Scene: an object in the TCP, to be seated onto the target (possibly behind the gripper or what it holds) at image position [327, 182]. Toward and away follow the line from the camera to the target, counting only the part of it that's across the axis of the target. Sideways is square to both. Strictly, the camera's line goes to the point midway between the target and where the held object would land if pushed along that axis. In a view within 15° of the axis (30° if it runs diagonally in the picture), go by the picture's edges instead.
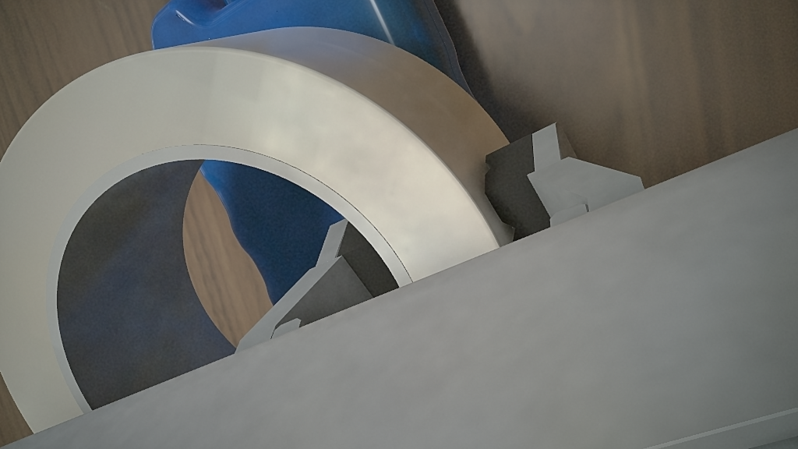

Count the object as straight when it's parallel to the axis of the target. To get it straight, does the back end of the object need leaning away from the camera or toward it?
Away from the camera

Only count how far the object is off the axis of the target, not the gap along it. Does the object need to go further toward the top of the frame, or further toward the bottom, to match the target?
Further toward the top

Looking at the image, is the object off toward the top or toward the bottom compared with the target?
It's off toward the bottom of the image.

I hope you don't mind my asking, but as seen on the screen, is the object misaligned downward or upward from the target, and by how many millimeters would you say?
Downward, 15.6 mm
